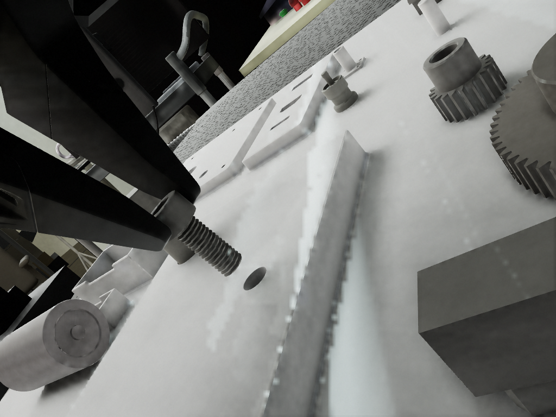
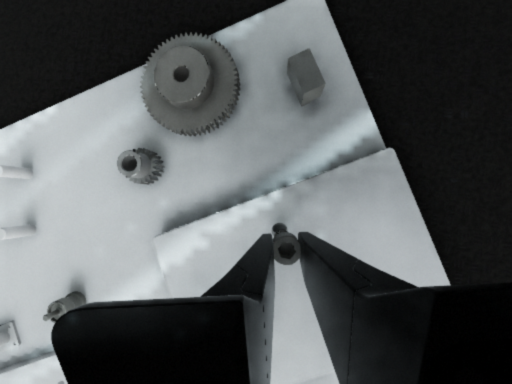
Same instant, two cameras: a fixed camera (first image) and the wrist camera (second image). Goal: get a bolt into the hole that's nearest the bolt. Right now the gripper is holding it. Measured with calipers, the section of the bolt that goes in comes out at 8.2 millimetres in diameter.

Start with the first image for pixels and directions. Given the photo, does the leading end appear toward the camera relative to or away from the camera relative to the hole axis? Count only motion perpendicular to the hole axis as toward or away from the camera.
Away
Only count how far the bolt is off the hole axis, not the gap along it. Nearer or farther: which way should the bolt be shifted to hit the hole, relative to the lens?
Nearer
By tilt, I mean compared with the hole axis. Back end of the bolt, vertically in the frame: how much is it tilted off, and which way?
5°, down
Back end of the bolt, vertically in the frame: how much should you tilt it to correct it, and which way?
5°, up
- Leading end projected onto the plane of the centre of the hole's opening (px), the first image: (249, 280)
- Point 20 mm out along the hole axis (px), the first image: (209, 233)
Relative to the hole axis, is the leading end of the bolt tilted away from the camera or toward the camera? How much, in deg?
1° toward
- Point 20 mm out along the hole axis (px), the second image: (279, 236)
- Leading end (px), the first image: (233, 265)
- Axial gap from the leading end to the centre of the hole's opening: 0.0072 m
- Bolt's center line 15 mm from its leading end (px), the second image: (283, 242)
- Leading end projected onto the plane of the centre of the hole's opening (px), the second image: (281, 234)
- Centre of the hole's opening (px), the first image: (254, 278)
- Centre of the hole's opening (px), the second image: (279, 230)
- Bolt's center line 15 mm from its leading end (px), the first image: (195, 235)
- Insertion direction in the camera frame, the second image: [0.10, 0.02, 0.99]
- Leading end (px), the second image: (281, 236)
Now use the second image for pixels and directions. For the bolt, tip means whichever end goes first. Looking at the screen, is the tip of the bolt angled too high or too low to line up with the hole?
Too high
